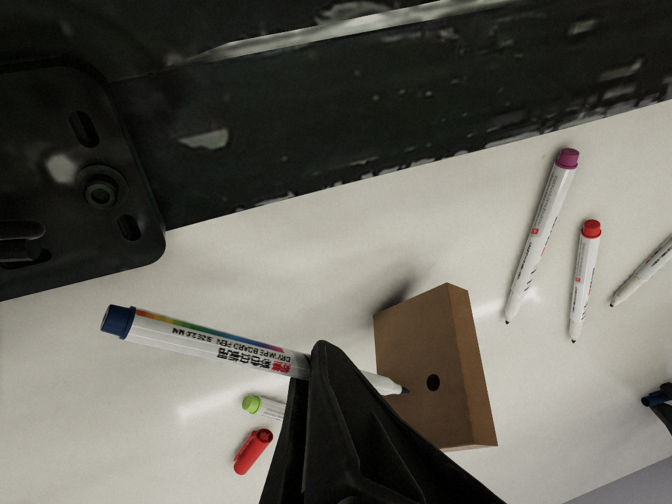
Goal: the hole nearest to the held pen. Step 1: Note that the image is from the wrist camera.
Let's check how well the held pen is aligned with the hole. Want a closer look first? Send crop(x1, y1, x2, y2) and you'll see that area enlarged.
crop(340, 340, 460, 460)
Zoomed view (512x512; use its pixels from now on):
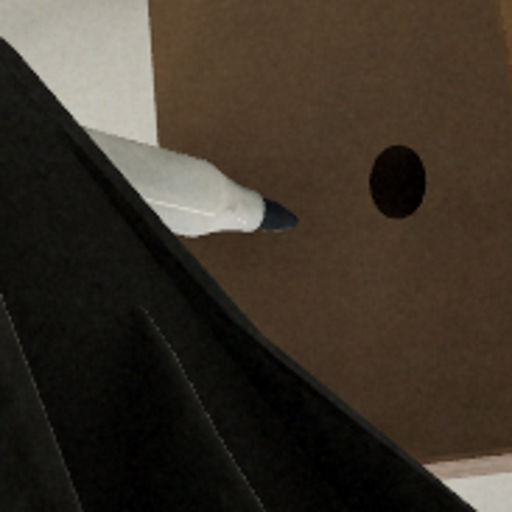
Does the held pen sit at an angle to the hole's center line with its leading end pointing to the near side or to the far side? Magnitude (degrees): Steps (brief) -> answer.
Leading end at (296, 222)
20 mm back along its center line: (160, 189)
If it were straight, that would be at (166, 201)
The difference has a component of 7.2 px to the far side
At about 6.58 px/mm, that's 7.2 / 6.58 = 1.1 mm
Its back end leans asin(1.1 / 20) = 3° that way, so its leading end points to the near side
Final answer: 3 degrees to the near side
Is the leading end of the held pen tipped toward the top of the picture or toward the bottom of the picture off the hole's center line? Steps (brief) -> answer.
Leading end at (296, 222)
20 mm back along its center line: (160, 189)
If it were straight, that would be at (166, 201)
The difference has a component of 11.0 px toward the top of the picture
At about 9.86 px/mm, that's 11.0 / 9.86 = 1.1 mm
Its back end leans asin(1.1 / 20) = 3° that way, so its leading end points toward the bottom of the picture
Final answer: down
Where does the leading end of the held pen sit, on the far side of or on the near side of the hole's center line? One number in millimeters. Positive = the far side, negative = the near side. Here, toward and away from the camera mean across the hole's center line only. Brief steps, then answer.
Leading end at (296, 222), hole at (397, 181)
Gap along the axis ≈ 14.2 mm
Pushed straight in, it lands at (380, 235)
Its miss has a component of 11.5 px to the far side
Scale that way ≈ 6.83 px/mm
Offset = 11.5 / 6.83 = 1.7 mm
Final answer: 1.7
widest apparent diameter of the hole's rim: 74 px
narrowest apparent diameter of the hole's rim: 56 px
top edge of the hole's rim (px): (401, 145)
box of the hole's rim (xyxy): [369, 145, 426, 219]
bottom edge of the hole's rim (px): (393, 219)
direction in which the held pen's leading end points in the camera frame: [0.80, 0.34, 0.50]
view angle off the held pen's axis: 46 degrees
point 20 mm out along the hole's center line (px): (278, 159)
